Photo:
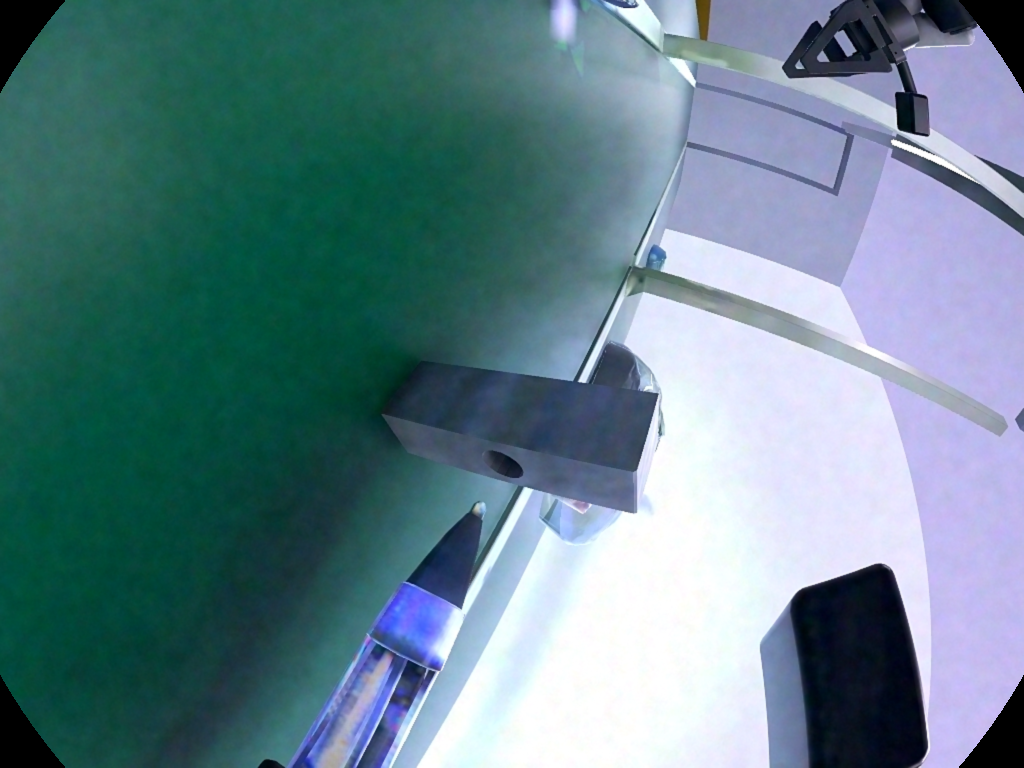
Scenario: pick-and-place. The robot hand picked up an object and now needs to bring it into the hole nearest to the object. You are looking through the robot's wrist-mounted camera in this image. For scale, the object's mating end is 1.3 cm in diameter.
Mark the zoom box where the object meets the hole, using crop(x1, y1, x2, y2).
crop(340, 410, 600, 670)
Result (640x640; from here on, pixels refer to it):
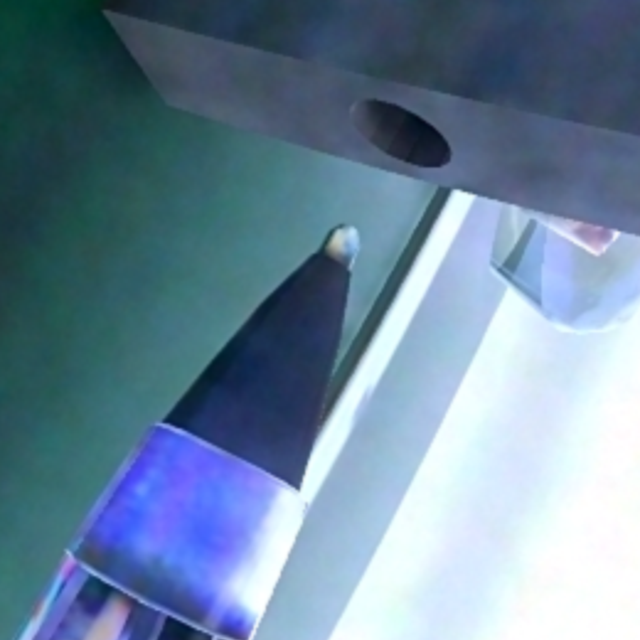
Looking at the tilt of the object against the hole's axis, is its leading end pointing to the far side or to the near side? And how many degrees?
2° to the far side
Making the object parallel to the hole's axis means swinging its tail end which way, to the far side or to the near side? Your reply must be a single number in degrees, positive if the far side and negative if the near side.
+2
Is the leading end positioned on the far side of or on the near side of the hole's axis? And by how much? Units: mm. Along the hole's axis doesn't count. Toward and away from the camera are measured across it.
3 mm to the far side
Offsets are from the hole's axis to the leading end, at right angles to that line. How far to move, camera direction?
3 mm toward the camera.
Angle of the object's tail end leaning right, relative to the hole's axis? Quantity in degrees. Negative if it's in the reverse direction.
+2
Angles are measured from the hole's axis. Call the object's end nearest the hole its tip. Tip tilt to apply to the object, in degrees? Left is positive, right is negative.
-2°
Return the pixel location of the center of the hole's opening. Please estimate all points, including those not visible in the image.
(400, 134)
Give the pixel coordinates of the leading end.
(349, 228)
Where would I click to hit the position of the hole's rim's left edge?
(349, 107)
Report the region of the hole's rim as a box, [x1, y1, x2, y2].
[349, 99, 452, 167]
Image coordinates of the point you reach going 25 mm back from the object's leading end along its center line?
(258, 404)
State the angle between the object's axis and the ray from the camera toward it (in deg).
69
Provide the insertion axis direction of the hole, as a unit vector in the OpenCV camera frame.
[0.42, -0.69, 0.59]
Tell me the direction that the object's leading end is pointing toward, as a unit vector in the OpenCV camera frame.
[0.39, -0.69, 0.61]
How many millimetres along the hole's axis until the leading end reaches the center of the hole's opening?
14 mm
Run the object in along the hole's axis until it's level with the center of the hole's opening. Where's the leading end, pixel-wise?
(396, 142)
